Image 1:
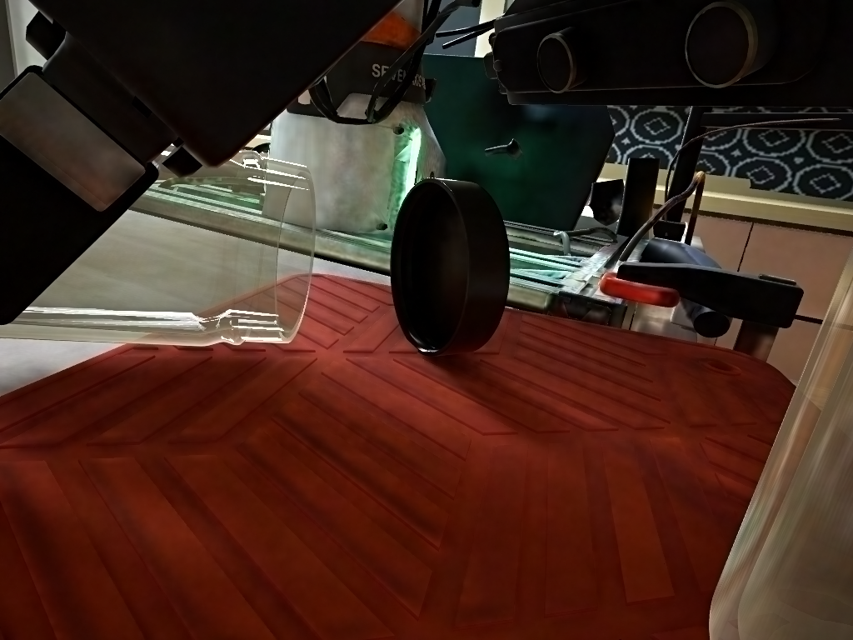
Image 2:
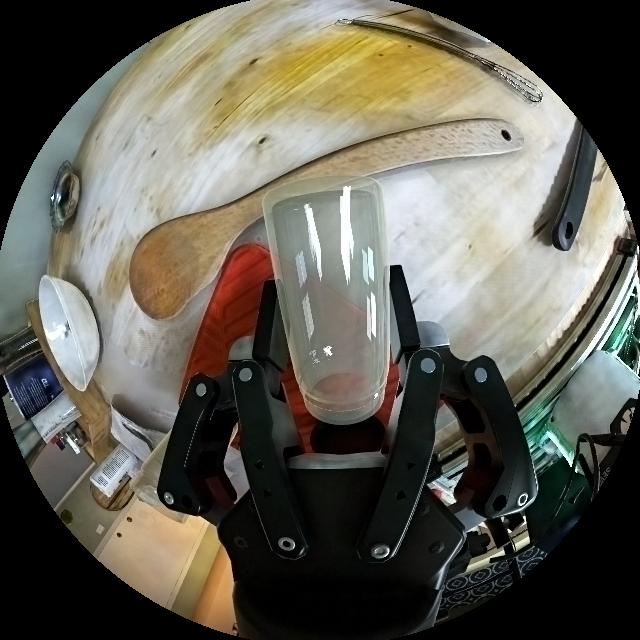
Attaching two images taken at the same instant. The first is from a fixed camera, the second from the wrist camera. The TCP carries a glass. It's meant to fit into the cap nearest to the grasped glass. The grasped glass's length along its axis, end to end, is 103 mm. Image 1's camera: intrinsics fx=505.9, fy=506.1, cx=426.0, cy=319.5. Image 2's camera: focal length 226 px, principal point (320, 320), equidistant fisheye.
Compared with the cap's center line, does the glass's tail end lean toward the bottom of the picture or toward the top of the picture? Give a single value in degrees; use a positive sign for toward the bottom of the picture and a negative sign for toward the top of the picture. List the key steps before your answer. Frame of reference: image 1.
Leading end at (292, 255)
30 mm back along its center line: (159, 238)
If it were straight, that would be at (158, 254)
The difference has a component of 15.8 px toward the top of the picture
At about 4.46 px/mm, that's 15.8 / 4.46 = 3.5 mm
Its tail end leans asin(3.5 / 30) = 7° that way, so its leading end points toward the bottom of the picture
So: -7
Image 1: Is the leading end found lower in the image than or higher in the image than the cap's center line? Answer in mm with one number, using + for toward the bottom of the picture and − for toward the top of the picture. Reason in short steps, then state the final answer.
Leading end at (292, 255), cap at (423, 268)
Gap along the axis ≈ 37.3 mm
Pushed straight in, it lands at (424, 256)
Its miss has a component of 12.1 px toward the top of the picture
Scale that way ≈ 3.51 px/mm
Offset = 12.1 / 3.51 = 3.4 mm
So: -3.4
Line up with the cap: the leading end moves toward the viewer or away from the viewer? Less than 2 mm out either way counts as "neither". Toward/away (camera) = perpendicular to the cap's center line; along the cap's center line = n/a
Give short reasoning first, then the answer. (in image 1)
Image 1: leading end at (292, 255), cap at (423, 268)
Image 2: leading end at (344, 394), cap at (347, 434)
Let g be the gap along the axis, d the offset away from image 1's camera, and s the offset downward in image 1
s ≈ -3.5 mm
In image 1 it looks 33.3 mm out along the axis: 0.89 g + 0.45 d + 0.01 s = 33.3
In image 2 it looks 0.4 mm across the axis (right is positive): 0.99 d - 0.15 s = 0.4
Solving: g = 37.5 mm, d = -0.1 mm
So: neither
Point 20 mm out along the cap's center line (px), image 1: (357, 269)
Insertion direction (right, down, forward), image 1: [0.89, -0.05, 0.45]
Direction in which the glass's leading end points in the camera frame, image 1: [0.89, 0.07, 0.46]
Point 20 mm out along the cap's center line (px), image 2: (345, 412)
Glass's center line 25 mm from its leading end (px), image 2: (340, 357)
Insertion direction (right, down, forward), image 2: [0.14, 0.94, 0.30]
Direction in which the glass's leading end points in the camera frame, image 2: [0.12, 0.90, 0.41]
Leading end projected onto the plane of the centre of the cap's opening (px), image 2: (348, 438)
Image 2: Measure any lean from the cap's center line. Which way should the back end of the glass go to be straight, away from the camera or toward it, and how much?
Away from the camera, 7 degrees.
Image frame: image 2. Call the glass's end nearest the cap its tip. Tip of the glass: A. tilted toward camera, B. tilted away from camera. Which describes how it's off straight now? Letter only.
B
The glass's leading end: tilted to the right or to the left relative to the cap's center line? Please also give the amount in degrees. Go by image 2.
1° left
